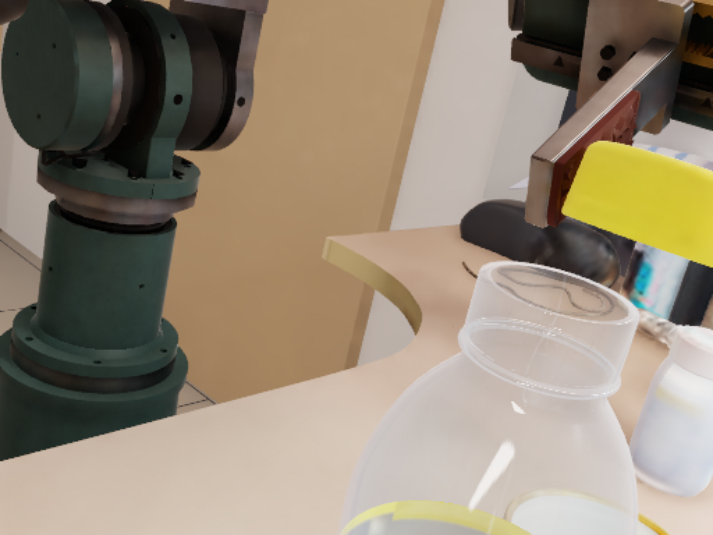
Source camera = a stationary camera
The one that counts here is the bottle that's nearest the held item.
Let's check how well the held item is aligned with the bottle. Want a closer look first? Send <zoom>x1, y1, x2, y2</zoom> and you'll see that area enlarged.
<zoom>333, 90, 713, 470</zoom>
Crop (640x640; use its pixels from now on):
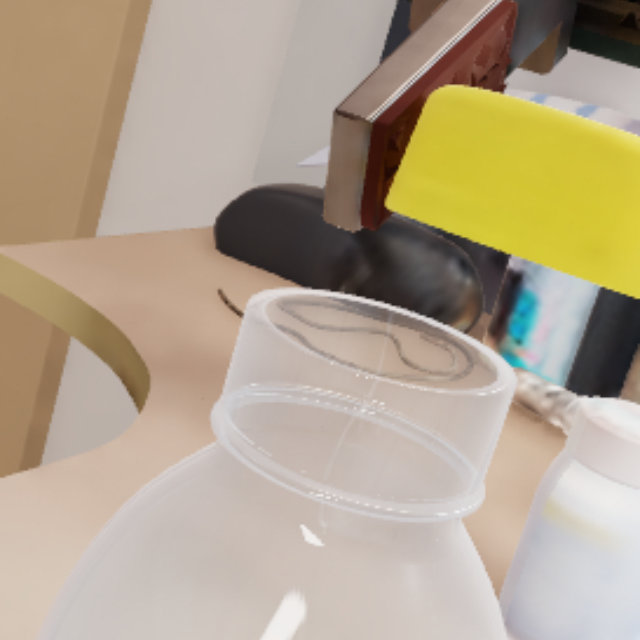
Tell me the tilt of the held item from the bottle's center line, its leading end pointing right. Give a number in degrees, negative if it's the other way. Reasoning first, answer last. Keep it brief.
Leading end at (536, 260)
10 mm back along its center line: (566, 185)
If it were straight, that would be at (562, 185)
The difference has a component of 4.7 px right
At about 8.38 px/mm, that's 4.7 / 8.38 = 0.6 mm
Its back end leans asin(0.6 / 10) = 3° that way, so its leading end points left
Answer: -3
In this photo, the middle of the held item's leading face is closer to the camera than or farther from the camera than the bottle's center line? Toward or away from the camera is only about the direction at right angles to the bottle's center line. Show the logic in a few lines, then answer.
Leading end at (536, 260), bottle at (380, 339)
Gap along the axis ≈ 17.1 mm
Pushed straight on, it lands at (494, 383)
Its miss has a component of 8.1 px closer to the camera
Scale that way ≈ 2.15 px/mm
Offset = 8.1 / 2.15 = 3.8 mm
Answer: closer
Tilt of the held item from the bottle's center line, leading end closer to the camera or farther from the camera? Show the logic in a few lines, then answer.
If it were straight, the held item would be seen about 78° from end-on
It's seen about 89° from end-on
Its back end leans 89 - 78 = 11° farther from the camera, so its leading end points closer to the camera
Answer: closer
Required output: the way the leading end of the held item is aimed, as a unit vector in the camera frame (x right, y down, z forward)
[-0.33, 0.93, 0.15]
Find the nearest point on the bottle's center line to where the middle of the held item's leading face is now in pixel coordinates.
(417, 219)
